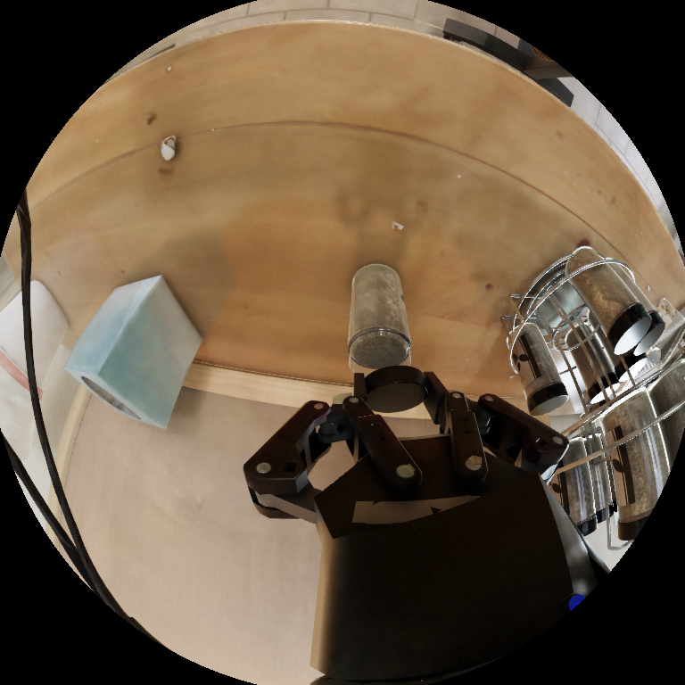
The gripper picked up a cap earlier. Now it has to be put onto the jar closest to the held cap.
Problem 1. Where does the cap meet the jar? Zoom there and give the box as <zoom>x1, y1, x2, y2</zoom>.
<zoom>320, 280, 480, 440</zoom>
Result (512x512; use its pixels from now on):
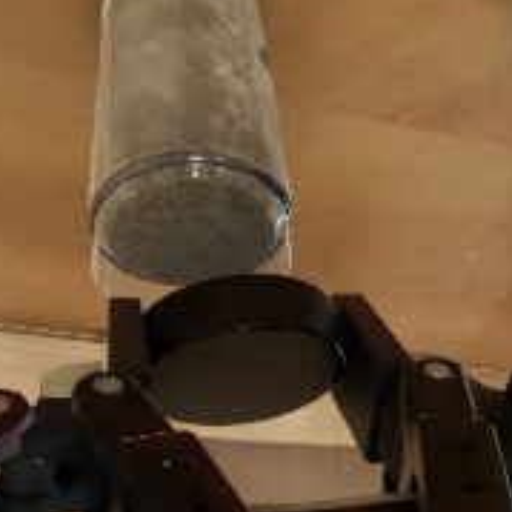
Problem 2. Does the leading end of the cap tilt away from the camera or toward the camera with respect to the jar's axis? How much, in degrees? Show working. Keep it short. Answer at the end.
If it were straight, the cap would be seen about 60° from end-on
It's seen about 60° from end-on
Its back end leans 60 - 60 = 0°
Answer: 0°
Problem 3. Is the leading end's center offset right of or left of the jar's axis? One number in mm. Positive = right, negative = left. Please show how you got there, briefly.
Leading end at (234, 332), jar at (192, 272)
Gap along the axis ≈ 3.5 mm
Pushed straight on, it lands at (234, 318)
Its miss has a component of 39.7 px right
Scale that way ≈ 4.77 px/mm
Offset = 39.7 / 4.77 = 8.3 mm
Answer: 8.3
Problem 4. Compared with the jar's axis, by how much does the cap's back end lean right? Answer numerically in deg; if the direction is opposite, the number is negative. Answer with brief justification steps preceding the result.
Leading end at (234, 332)
10 mm back along its center line: (240, 373)
If it were straight, that would be at (236, 373)
The difference has a component of 3.3 px right
At about 4.76 px/mm, that's 3.3 / 4.76 = 0.7 mm
Its back end leans asin(0.7 / 10) = 4° that way, so its leading end points left
Answer: 4
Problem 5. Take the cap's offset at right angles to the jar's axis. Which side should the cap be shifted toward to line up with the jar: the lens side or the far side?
the lens side
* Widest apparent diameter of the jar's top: 200 px
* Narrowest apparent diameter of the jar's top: 116 px
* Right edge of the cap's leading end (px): (335, 320)
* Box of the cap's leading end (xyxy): [132, 272, 335, 380]
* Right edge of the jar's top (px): (292, 266)
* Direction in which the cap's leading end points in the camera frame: [0.00, -0.76, 0.66]
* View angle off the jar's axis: 55°
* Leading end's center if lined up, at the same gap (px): (192, 286)
